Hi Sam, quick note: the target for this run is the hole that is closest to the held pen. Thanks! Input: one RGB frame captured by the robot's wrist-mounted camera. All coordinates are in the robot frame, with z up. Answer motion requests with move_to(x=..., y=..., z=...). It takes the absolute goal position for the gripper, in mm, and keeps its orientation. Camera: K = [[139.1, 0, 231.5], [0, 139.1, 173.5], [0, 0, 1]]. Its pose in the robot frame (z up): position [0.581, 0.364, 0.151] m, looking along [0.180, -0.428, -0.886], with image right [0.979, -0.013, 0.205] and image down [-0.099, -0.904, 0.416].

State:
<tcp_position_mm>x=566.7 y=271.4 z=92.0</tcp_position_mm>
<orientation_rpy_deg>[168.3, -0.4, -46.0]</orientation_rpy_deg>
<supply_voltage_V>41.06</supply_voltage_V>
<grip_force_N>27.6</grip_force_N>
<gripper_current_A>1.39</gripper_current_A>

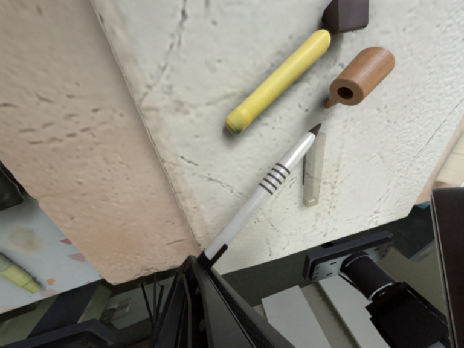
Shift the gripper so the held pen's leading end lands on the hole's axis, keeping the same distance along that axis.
move_to(x=567.0, y=271.2, z=88.2)

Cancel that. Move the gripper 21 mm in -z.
move_to(x=566.7, y=271.4, z=71.0)

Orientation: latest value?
[168.3, -0.4, -46.0]
